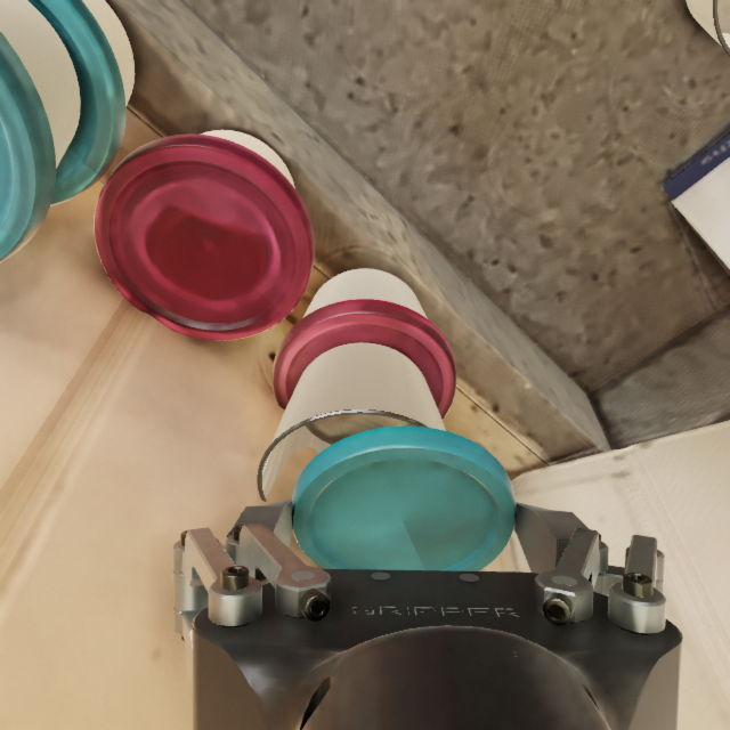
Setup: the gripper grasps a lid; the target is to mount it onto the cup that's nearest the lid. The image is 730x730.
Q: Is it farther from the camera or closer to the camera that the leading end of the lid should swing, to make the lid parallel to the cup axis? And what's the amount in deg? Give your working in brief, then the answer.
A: If it were straight, the lid would be seen about 50° from end-on
It's seen about 50° from end-on
Its tail end leans 50 - 50 = 0°
Answer: 0°

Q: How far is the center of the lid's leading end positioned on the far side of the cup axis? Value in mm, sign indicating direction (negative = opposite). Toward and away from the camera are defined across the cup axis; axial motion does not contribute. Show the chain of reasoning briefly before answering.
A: Leading end at (402, 507), cup at (361, 489)
Gap along the axis ≈ 3.4 mm
Pushed straight on, it lands at (402, 500)
Its miss has a component of 11.7 px farther from the camera
Scale that way ≈ 1.81 px/mm
Offset = 11.7 / 1.81 = 6.5 mm
Answer: 6.5
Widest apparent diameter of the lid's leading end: 222 px
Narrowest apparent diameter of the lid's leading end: 147 px
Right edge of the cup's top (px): (466, 487)
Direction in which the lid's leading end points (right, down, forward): [0.01, -0.59, 0.81]
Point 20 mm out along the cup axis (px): (360, 534)
